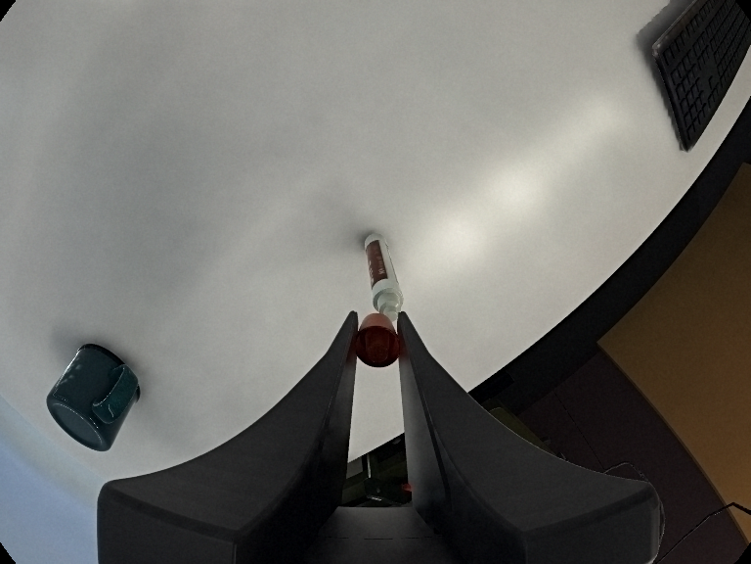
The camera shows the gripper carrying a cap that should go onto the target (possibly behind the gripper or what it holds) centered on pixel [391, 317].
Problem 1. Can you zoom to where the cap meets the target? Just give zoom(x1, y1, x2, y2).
zoom(290, 260, 420, 390)
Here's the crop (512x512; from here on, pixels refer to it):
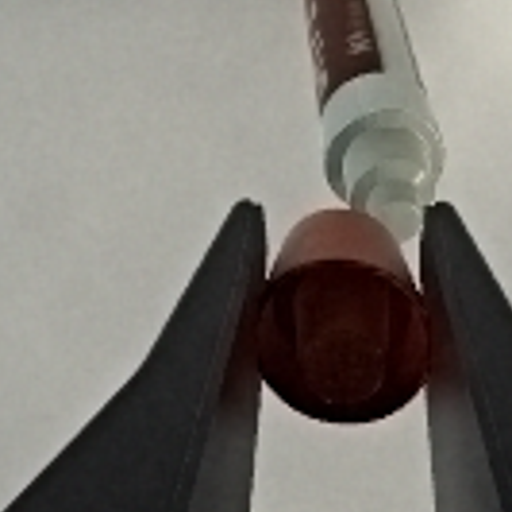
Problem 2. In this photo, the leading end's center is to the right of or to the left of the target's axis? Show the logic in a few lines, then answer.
Leading end at [342, 266], target at [398, 224]
Gap along the axis ≈ 15.0 mm
Pushed straight on, it lands at [328, 197]
Its miss has a component of 61.3 px to the left
Scale that way ≈ 7.8 px/mm
Offset = 61.3 / 7.8 = 7.9 mm
Final answer: left
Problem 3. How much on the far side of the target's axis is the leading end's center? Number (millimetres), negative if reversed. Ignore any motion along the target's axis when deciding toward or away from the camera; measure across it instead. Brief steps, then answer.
Leading end at [342, 266], target at [398, 224]
Gap along the axis ≈ 15.0 mm
Pushed straight on, it lands at [328, 197]
Its miss has a component of 42.1 px nearer to the camera
Scale that way ≈ 6.5 px/mm
Offset = 42.1 / 6.5 = 6.5 mm
Final answer: -6.5
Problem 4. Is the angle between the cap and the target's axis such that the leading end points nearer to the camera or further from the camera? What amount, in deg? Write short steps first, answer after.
Leading end at [342, 266]
20 mm back along its center line: [331, 342]
If it were straight, that would be at [365, 378]
The difference has a component of 37.5 px nearer to the camera
At about 7.41 px/mm, that's 37.5 / 7.41 = 5.1 mm
Its rear end leans asin(5.1 / 20) = 15° that way, so its leading end points further from the camera
Final answer: 15° further
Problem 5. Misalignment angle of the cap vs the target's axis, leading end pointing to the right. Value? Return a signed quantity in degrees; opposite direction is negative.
7
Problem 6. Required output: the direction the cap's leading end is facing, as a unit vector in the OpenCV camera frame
[0.06, -0.25, 0.97]
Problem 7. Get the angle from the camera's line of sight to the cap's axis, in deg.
23
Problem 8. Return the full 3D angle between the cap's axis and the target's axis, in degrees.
16
